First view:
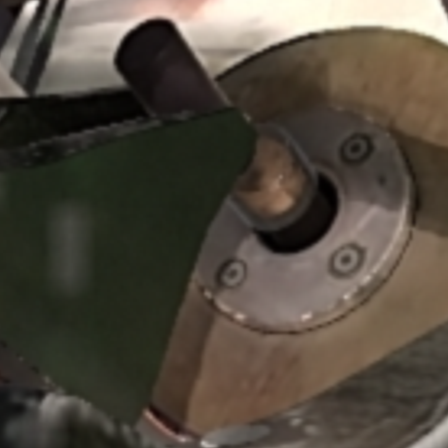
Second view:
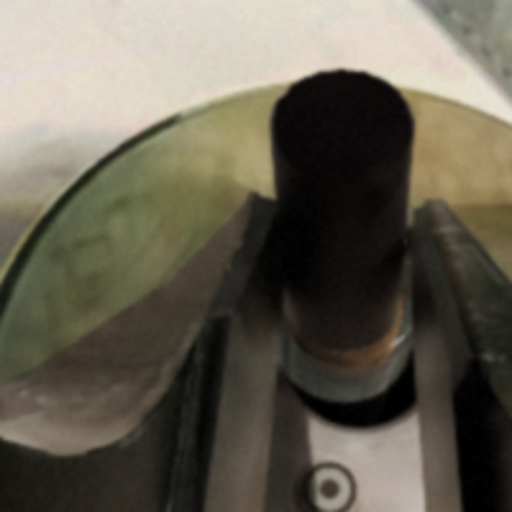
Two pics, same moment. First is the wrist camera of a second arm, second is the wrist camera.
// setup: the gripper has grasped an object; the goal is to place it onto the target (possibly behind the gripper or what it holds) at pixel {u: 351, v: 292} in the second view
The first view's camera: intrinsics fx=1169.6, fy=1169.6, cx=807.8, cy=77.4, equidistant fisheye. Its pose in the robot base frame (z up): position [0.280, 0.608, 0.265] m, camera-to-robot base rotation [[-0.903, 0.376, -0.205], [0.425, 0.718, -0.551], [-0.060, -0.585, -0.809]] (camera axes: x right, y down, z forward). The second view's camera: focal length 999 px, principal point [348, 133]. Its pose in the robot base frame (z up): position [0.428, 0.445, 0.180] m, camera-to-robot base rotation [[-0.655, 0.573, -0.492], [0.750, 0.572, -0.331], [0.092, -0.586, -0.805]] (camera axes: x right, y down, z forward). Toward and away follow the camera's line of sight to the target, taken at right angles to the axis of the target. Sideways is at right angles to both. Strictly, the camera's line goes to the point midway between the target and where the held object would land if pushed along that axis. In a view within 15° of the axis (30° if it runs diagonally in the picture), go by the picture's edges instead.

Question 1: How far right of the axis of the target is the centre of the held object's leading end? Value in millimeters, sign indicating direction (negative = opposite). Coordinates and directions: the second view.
-1.1

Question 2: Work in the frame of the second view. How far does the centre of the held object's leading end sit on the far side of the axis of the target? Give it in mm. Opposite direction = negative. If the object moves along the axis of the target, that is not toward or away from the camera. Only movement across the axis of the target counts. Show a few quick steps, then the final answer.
The second view: lower end at [342, 301], target at [351, 292]
The first view: lower end at [228, 158], target at [251, 159]
Let g be the gap along the axis, d the offset away from the second view's camera, and s the offset to the right in the second view
s ≈ -1.1 mm
In the second view it looks -1.6 mm out along the axis: 0.46 g + 0.89 d + 0.01 s = -1.6
In the first view it looks 4.0 mm out along the axis: 0.68 g + 0.11 d - 0.72 s = 4.0
Solving: g = 5.5 mm, d = -4.6 mm
Answer: -4.6

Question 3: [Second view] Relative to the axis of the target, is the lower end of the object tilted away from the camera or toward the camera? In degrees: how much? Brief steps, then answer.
If it were straight, the object would be seen about 27° from end-on
It's seen about 29° from end-on
Its tail end leans 29 - 27 = 2° away from the camera, so its lower end points toward the camera
Answer: toward, 2°

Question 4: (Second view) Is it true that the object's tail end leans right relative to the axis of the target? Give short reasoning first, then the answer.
Lower end at [342, 301]
30 mm back along its center line: [342, 189]
If it were straight, that would be at [361, 199]
The difference has a component of 21.3 px left
At about 7.51 px/mm, that's 21.3 / 7.51 = 2.8 mm
Its tail end leans asin(2.8 / 30) = 5° that way, so its lower end points right
Answer: no
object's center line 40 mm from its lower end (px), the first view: [152, 57]
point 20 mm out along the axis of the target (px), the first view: [218, 116]
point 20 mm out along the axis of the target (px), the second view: [363, 231]
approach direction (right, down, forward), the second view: [-0.09, 0.59, 0.80]
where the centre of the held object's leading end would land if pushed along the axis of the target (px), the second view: [339, 316]
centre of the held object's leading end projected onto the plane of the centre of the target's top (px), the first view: [237, 170]
